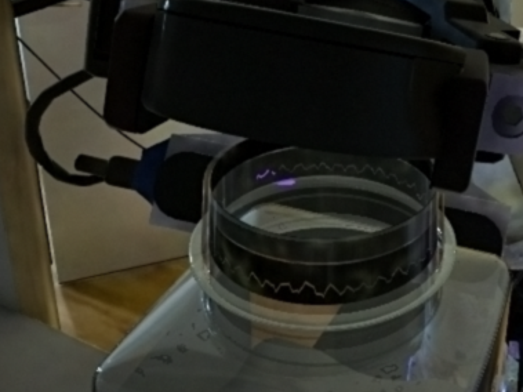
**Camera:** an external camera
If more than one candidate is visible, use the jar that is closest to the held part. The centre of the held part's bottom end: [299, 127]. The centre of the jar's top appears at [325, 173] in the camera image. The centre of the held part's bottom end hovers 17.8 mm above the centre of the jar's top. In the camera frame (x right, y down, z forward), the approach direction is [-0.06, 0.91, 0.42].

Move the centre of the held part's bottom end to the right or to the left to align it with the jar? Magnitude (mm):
right, 5.1 mm
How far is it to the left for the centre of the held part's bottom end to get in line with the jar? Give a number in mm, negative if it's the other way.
-5.1
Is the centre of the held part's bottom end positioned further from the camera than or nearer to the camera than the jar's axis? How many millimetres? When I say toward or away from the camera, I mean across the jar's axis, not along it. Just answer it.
nearer, 13.7 mm
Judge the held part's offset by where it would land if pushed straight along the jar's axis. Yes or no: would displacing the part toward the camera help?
No
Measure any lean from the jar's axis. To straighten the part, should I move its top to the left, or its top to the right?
Top to the left
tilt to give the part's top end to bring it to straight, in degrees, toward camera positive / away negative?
+21°
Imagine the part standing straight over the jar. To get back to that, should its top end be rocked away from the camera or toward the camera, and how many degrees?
Toward the camera, 21 degrees.
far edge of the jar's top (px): [324, 119]
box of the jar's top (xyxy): [203, 120, 443, 242]
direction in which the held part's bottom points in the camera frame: [-0.18, 0.98, 0.05]
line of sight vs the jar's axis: 60 degrees
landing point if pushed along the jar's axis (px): [299, 210]
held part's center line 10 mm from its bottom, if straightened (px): [298, 76]
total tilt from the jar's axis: 23 degrees
